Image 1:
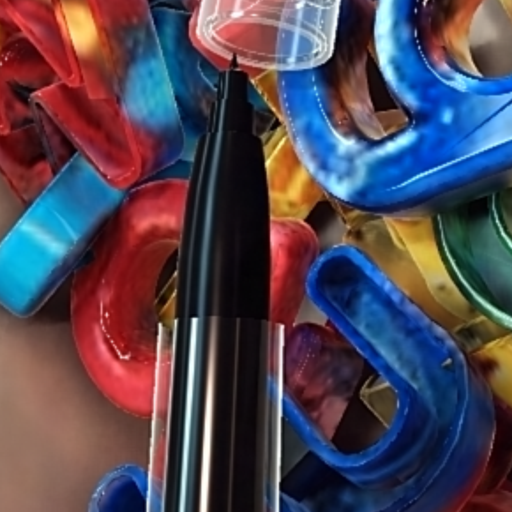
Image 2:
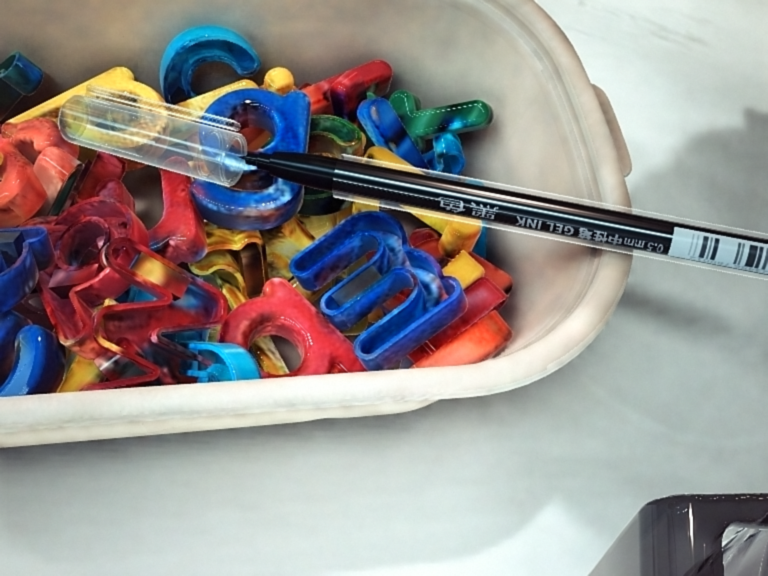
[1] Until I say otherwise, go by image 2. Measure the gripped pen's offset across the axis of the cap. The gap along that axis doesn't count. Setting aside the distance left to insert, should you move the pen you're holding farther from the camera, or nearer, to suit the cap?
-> Farther
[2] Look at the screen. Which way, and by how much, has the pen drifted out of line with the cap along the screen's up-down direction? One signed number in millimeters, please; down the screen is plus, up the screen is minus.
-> -1 mm
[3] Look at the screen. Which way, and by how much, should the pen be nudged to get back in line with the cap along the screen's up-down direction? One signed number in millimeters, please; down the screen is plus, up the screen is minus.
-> +1 mm
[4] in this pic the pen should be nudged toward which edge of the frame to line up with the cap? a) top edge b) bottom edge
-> b
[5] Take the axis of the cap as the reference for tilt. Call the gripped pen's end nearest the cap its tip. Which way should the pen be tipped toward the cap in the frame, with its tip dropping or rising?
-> rising
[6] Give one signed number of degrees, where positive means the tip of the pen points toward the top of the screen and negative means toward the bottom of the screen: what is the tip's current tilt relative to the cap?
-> -4
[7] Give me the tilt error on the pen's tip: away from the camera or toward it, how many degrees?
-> Toward the camera, 6°
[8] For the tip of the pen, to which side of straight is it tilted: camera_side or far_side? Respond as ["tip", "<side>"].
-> ["tip", "camera_side"]
